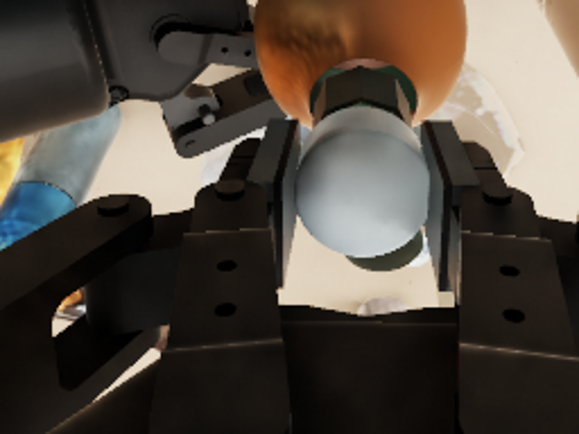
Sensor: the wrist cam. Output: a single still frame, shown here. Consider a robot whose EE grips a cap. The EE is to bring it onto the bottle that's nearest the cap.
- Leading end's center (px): (361, 165)
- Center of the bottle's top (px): (362, 138)
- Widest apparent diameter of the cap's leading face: 125 px
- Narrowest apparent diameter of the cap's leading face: 116 px
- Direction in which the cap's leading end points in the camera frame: [0.02, -0.24, 0.97]
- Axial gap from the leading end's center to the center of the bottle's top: 5.9 mm
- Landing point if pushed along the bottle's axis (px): (361, 148)
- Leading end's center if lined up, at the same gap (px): (363, 154)
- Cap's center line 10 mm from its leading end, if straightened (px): (362, 195)

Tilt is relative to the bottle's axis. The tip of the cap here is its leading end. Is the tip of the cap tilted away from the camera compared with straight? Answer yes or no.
yes

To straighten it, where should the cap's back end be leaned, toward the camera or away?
It should be leaned away from the camera.

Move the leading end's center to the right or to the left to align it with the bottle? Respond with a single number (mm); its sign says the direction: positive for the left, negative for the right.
-0.5

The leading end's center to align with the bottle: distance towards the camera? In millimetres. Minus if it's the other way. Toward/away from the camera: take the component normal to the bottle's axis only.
3.3

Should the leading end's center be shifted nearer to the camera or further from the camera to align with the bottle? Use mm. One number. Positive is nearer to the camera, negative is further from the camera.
3.3
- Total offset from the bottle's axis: 3.4 mm
